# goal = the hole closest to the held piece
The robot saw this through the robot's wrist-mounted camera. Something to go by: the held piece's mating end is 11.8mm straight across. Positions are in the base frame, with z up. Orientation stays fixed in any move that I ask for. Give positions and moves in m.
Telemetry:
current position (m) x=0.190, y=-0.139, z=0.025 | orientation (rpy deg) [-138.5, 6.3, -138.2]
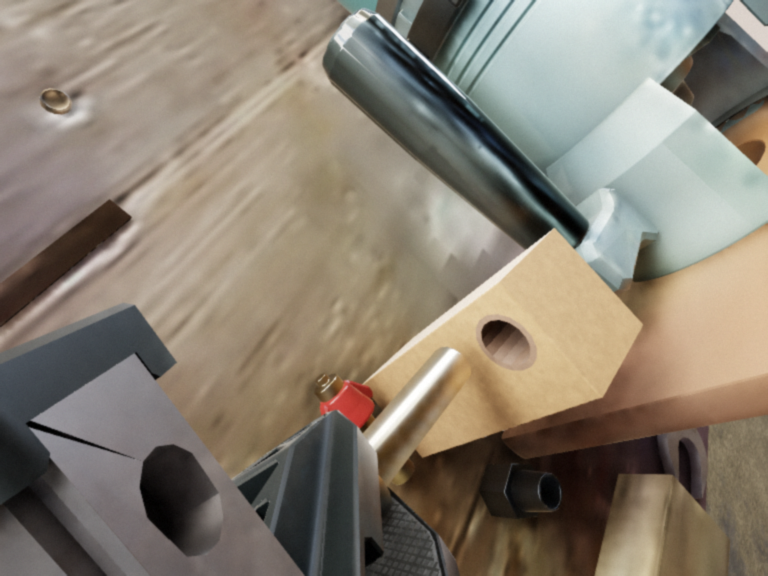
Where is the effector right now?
x=0.190, y=-0.139, z=0.025
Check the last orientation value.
[-138.5, 6.3, -138.2]
